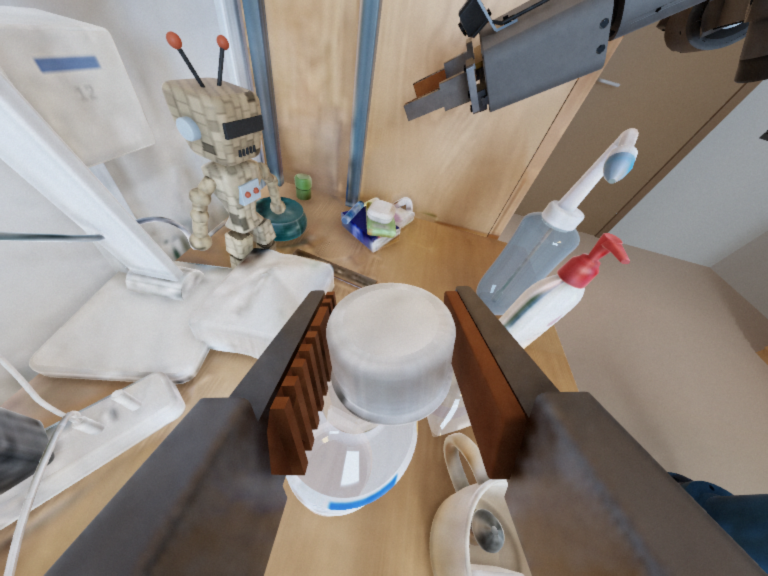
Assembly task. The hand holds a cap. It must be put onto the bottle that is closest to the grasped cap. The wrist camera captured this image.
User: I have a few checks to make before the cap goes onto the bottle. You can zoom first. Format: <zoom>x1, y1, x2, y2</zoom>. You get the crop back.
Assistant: <zoom>290, 260, 530, 500</zoom>
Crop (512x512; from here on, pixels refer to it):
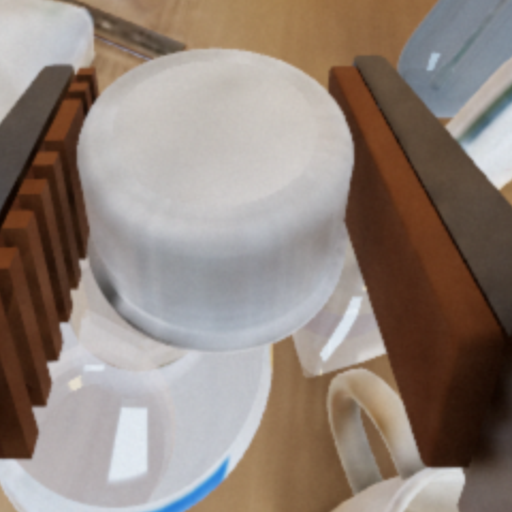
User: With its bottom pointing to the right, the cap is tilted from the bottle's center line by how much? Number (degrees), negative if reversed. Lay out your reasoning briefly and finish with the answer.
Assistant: Bottom at [215, 224]
10 mm back along its center line: [214, 168]
If it were straight, that would be at [235, 183]
The difference has a component of 24.1 px to the left
At about 9.35 px/mm, that's 24.1 / 9.35 = 2.6 mm
Its top leans asin(2.6 / 10) = 15° that way, so its bottom points to the right
Answer: 15
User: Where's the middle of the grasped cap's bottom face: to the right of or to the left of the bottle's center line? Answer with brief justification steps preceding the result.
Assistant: Bottom at [215, 224], bottle at [150, 258]
Gap along the axis ≈ 18.0 mm
Pushed straight on, it lands at [189, 279]
Its miss has a component of 43.7 px to the right
Scale that way ≈ 6.89 px/mm
Offset = 43.7 / 6.89 = 6.3 mm
Answer: Right
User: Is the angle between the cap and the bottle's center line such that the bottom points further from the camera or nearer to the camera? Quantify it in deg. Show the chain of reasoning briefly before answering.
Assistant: If it were straight, the cap would be seen about 28° from end-on
It's seen about 35° from end-on
Its top leans 35 - 28 = 7° further from the camera, so its bottom points nearer to the camera
Answer: 7 deg nearer
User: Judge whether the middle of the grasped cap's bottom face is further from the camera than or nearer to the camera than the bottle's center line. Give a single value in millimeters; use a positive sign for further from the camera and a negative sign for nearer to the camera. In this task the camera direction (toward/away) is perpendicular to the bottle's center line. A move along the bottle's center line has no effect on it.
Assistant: -0.5
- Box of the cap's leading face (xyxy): [88, 134, 344, 357]
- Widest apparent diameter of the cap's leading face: 256 px
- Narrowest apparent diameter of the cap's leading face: 222 px
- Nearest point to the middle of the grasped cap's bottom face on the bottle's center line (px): [168, 200]
